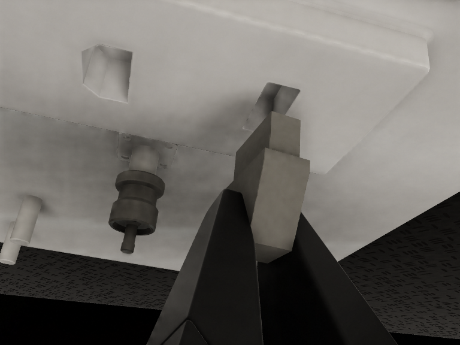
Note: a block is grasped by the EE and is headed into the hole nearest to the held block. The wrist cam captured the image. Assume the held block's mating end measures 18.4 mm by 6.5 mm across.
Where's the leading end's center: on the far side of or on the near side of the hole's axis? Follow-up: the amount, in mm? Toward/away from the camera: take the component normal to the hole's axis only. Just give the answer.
3.4 mm to the near side

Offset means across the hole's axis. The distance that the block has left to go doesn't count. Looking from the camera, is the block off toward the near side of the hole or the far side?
Near side

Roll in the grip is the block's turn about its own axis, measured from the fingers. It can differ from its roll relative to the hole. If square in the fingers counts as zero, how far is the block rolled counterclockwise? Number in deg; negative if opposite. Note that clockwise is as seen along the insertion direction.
1

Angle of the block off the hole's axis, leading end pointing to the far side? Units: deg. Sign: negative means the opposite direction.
1

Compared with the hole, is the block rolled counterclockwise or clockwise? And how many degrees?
7° clockwise
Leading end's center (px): (266, 137)
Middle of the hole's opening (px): (269, 111)
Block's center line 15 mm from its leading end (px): (262, 201)
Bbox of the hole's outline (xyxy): [242, 82, 301, 135]
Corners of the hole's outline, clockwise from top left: (267, 82), (301, 90), (271, 135), (242, 129)
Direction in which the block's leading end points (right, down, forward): [0.09, -0.88, 0.46]
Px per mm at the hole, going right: 4.4
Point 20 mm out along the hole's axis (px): (264, 189)

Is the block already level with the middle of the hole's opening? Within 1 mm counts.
No
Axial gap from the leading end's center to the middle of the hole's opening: 9.2 mm
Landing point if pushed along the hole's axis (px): (268, 102)
